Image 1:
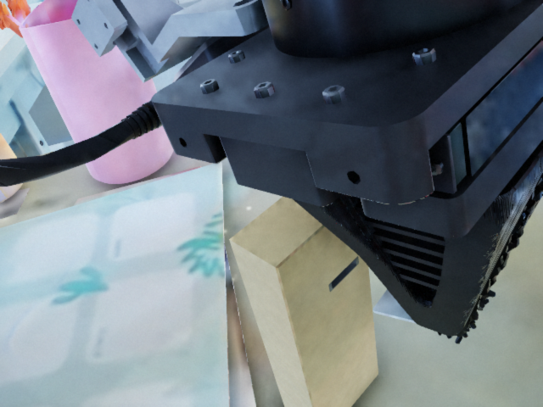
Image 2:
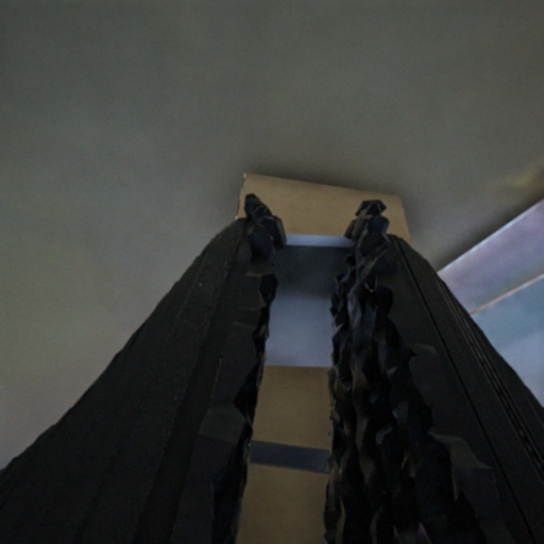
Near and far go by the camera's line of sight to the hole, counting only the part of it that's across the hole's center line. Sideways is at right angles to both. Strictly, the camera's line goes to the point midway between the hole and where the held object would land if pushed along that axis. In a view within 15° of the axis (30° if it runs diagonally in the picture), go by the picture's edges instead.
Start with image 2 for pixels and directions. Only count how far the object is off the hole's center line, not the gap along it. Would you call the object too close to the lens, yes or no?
No
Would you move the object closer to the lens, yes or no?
Yes
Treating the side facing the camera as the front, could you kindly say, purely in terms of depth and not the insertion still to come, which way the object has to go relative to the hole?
Toward the front
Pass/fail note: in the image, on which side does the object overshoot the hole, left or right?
Left
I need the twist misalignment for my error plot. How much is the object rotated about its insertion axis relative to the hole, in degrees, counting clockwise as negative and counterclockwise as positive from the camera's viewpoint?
5.3°
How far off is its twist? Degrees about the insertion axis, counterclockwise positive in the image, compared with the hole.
+5.3
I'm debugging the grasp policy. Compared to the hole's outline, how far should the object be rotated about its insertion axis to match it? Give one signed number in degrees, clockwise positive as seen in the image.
5.3°
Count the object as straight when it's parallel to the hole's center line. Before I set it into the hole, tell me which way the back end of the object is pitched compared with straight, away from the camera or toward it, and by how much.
Toward the camera by 19.9°
